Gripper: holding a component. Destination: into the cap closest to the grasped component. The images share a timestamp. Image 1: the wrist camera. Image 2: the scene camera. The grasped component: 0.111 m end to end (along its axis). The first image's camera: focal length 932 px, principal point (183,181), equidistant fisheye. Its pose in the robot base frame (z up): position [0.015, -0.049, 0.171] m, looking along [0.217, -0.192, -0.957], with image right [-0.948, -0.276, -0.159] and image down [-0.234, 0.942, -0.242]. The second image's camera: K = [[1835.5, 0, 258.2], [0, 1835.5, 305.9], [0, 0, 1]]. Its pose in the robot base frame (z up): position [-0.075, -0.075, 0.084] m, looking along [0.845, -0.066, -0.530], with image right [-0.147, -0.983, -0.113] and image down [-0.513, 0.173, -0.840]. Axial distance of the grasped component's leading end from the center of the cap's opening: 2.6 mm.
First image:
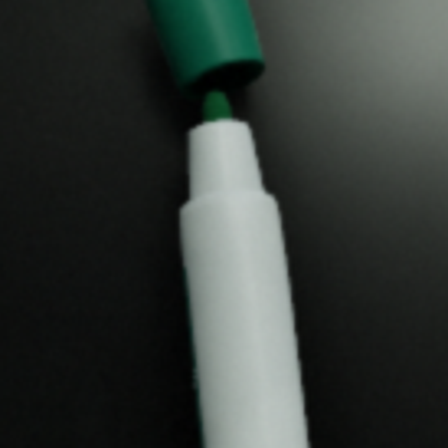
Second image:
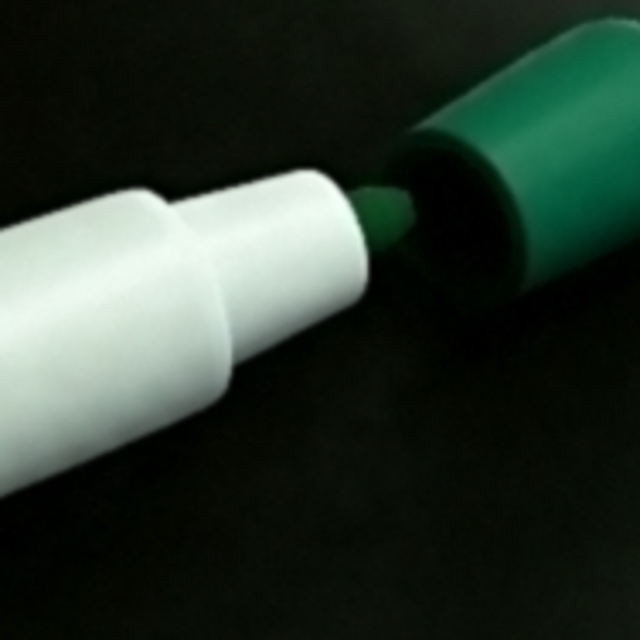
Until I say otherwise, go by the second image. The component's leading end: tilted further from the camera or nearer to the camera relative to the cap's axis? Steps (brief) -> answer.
If it were straight, the component would be seen about 55° from end-on
It's seen about 62° from end-on
Its back end leans 62 - 55 = 7° further from the camera, so its leading end points nearer to the camera
So: Nearer
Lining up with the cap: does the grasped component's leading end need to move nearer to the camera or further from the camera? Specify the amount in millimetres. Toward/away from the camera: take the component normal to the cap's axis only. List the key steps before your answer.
The second image: leading end at (405,207), cap at (449,221)
The first image: leading end at (214,94), cap at (223,81)
Let g be the gap along the axis, d the offset away from the second image's camera, and s the offset downward in the second image
s ≈ -2.7 mm
In the second image it looks 2.4 mm out along the axis: 0.81 g + 0.59 d + 0.01 s = 2.4
In the first image it looks -2.2 mm across the axis (right is positive): -0.78 d + 0.63 s = -2.2
Solving: g = 2.5 mm, d = 0.6 mm
So: Nearer, 0.6 mm
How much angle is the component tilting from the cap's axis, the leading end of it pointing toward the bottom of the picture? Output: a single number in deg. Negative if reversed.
+7
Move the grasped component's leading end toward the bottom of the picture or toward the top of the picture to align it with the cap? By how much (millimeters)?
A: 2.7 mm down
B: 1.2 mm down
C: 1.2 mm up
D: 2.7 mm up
A
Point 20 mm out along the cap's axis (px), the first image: (253,182)
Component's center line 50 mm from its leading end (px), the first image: (246,371)
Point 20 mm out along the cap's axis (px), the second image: (258,330)
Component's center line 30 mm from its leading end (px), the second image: (65,337)
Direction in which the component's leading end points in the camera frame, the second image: [0.86, -0.34, 0.39]
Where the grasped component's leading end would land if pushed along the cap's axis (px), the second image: (428,194)
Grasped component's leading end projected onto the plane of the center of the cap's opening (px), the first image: (210,81)
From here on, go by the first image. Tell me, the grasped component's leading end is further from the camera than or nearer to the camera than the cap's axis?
Nearer
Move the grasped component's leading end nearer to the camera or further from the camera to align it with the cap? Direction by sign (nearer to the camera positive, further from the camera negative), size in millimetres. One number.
-1.7
